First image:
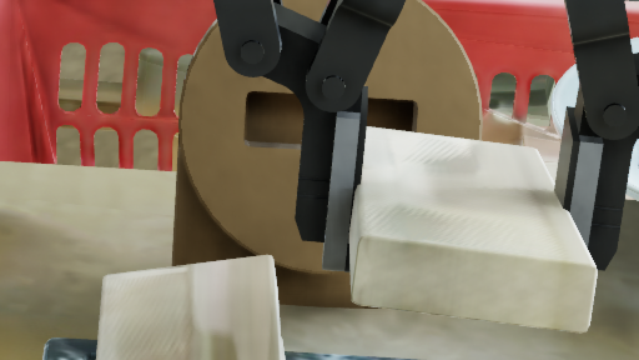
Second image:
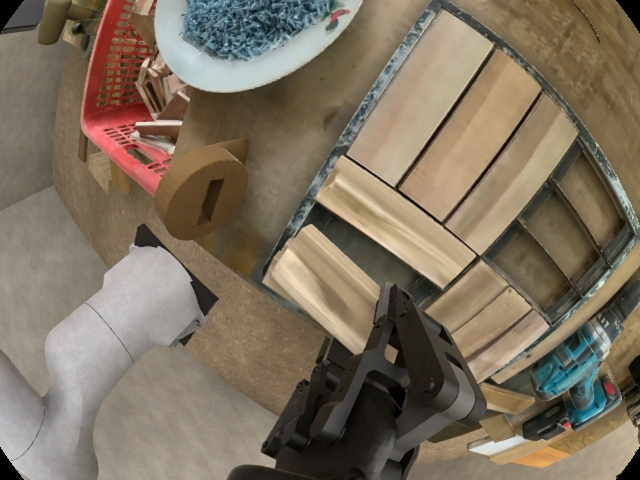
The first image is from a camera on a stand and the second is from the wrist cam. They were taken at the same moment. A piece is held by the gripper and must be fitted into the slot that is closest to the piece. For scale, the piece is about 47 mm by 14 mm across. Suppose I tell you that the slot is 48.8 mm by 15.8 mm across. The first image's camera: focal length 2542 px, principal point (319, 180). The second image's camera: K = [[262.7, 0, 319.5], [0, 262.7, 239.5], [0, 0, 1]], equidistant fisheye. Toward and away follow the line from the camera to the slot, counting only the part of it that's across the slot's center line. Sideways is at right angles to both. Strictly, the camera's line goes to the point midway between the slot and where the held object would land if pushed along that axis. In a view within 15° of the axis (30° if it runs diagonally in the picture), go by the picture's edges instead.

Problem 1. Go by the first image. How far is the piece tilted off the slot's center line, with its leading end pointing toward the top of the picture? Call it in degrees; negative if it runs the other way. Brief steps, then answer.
Leading end at (442, 163)
50 mm back along its center line: (451, 198)
If it were straight, that would be at (461, 186)
The difference has a component of 12.3 px toward the bottom of the picture
At about 4.3 px/mm, that's 12.3 / 4.3 = 2.9 mm
Its back end leans asin(2.9 / 50) = 3° that way, so its leading end points toward the top of the picture
=> 3
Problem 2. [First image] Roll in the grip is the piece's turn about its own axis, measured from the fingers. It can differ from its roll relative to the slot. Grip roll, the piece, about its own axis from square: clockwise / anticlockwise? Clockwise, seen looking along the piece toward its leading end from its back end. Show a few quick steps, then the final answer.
Across its leading end, its midline runs from (349, 151) to (535, 175)
Square in the fingers, that would run from (349, 154) to (535, 172)
So it's rolled about 2° clockwise
=> Clockwise
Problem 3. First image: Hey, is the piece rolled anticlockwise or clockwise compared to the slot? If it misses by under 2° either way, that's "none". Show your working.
Across its leading end, its midline runs from (349, 151) to (535, 175)
Matched to the slot, that would run from (349, 157) to (536, 169)
So it's rolled about 4° clockwise
=> Clockwise
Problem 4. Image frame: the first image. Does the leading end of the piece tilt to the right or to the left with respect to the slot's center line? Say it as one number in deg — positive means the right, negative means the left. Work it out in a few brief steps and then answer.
Leading end at (442, 163)
50 mm back along its center line: (451, 198)
If it were straight, that would be at (461, 186)
The difference has a component of 9.6 px to the left
At about 4.31 px/mm, that's 9.6 / 4.31 = 2.2 mm
Its back end leans asin(2.2 / 50) = 3° that way, so its leading end points to the right
=> 3
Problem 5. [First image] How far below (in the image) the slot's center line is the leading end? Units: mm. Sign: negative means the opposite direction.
2.6
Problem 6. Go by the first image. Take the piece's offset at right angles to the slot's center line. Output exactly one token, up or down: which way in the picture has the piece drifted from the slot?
down
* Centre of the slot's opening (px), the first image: (331, 123)
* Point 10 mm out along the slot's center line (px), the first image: (332, 126)
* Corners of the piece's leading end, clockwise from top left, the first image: (353, 124), (539, 147), (531, 202), (346, 179)
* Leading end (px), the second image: (289, 250)
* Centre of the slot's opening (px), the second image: (209, 203)
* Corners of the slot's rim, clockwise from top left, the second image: (209, 180), (225, 178), (209, 222), (196, 226)
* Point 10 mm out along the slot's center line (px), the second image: (216, 210)
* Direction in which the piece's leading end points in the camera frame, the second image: [-0.72, -0.67, 0.15]
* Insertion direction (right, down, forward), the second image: [-0.72, -0.66, 0.22]
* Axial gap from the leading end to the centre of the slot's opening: 84.4 mm
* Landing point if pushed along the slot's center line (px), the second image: (218, 179)
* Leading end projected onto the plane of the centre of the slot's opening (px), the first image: (416, 132)
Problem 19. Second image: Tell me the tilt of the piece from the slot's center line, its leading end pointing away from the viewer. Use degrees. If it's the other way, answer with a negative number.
-4
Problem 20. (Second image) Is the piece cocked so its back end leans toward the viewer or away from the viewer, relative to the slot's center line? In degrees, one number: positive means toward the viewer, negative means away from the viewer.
-4
